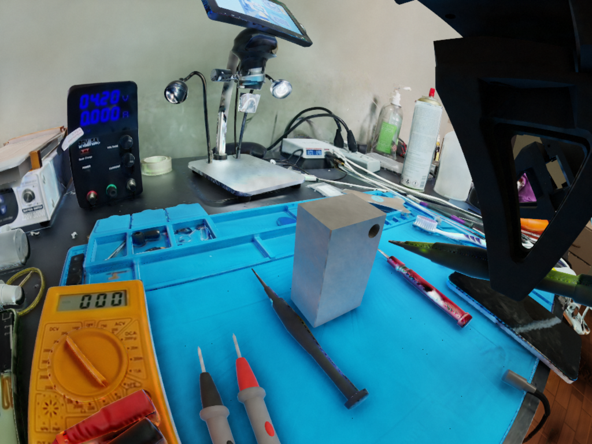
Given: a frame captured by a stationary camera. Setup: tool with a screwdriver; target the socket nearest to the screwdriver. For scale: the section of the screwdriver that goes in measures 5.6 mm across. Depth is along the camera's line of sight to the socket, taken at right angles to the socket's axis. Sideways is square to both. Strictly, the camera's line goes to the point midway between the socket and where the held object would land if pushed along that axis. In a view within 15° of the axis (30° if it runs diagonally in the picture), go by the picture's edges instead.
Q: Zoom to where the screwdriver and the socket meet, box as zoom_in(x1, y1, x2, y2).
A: zoom_in(350, 210, 450, 310)
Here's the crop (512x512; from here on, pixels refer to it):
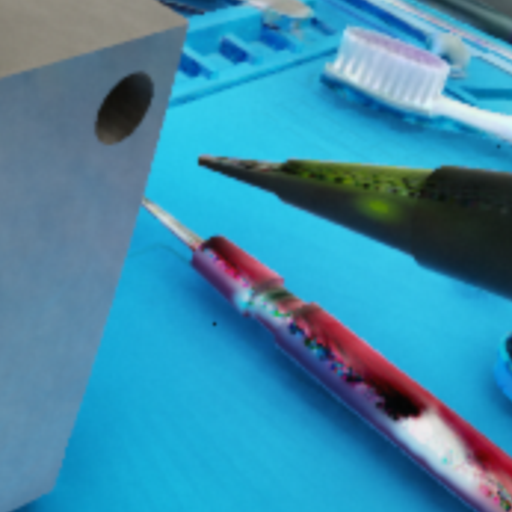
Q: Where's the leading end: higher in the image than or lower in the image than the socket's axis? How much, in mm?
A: 0.2 mm higher
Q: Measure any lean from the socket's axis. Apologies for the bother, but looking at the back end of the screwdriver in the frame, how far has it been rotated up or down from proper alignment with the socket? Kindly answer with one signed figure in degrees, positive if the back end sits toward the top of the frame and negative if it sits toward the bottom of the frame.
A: +17°
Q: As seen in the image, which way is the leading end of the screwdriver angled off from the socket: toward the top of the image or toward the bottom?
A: bottom
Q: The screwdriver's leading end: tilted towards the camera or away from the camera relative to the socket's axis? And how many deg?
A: 11° away
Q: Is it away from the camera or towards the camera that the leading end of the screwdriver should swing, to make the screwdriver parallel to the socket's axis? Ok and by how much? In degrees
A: 11° towards
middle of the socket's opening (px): [124, 108]
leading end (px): [200, 160]
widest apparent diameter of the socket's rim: 82 px
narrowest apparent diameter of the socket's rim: 43 px
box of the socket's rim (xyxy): [95, 71, 153, 144]
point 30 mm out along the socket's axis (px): [336, 259]
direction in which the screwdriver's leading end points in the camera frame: [-0.52, -0.14, 0.85]
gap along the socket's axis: 11.5 mm
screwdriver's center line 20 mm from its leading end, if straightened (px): [348, 265]
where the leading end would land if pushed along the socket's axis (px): [123, 106]
